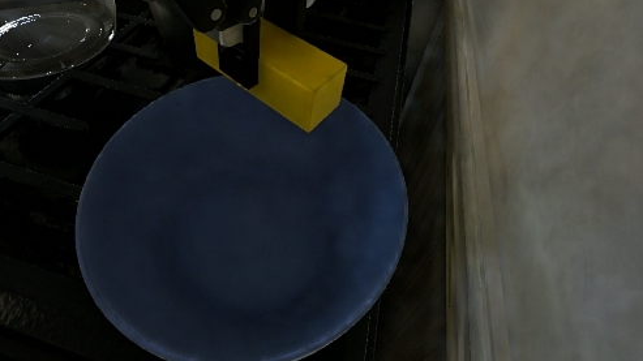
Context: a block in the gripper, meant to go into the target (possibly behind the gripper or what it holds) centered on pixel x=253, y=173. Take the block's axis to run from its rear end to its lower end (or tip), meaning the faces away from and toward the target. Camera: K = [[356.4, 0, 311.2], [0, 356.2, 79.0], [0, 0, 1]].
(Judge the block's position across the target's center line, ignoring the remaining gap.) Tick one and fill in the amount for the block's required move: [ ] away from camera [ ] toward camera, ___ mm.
Toward camera, 31 mm
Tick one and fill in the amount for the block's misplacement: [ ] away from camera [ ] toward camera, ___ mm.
Away from camera, 31 mm
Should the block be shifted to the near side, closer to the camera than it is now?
Yes
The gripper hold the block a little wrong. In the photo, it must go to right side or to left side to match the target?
Left side
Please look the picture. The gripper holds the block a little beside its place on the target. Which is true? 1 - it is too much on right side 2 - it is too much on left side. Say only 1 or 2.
1
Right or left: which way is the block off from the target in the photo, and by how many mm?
Right, 5 mm
